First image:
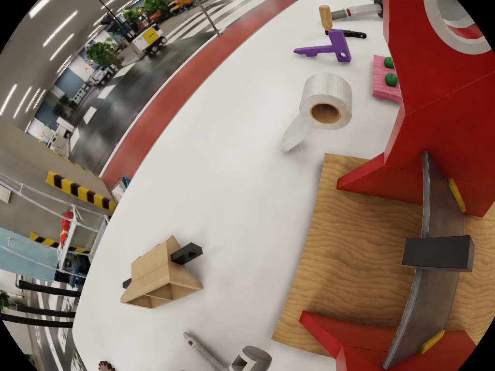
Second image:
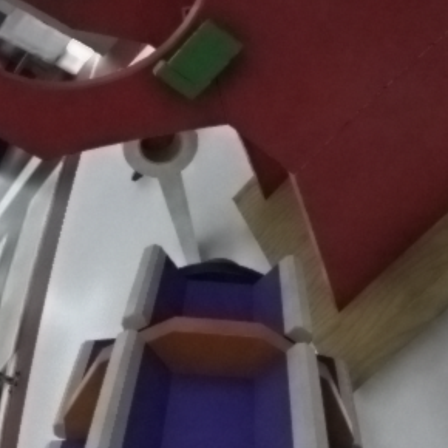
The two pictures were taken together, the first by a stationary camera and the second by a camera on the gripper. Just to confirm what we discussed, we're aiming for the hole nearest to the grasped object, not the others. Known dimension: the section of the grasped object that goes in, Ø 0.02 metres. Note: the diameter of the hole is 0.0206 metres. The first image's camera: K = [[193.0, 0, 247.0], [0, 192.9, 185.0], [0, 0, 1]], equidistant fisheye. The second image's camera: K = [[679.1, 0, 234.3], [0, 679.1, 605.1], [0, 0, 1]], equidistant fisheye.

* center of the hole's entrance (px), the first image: [325, 113]
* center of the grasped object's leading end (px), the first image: [258, 352]
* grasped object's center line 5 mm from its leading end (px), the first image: [254, 359]
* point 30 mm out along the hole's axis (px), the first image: [320, 148]
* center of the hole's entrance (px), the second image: [160, 144]
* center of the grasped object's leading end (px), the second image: [220, 281]
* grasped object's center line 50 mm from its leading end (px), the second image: [213, 362]
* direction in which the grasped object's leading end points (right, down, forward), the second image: [0.02, -0.80, 0.60]
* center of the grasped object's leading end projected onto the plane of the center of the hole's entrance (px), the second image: [159, 143]
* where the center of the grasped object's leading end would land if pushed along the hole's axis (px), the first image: [325, 113]
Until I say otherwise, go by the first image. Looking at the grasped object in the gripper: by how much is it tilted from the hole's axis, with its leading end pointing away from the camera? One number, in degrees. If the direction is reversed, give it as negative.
11
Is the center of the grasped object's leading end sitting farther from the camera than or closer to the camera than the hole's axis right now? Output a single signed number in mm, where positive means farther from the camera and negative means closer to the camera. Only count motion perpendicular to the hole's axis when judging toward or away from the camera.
-0.7
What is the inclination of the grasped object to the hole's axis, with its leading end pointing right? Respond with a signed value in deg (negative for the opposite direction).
8
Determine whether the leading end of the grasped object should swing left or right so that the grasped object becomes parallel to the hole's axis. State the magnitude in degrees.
left, 8°
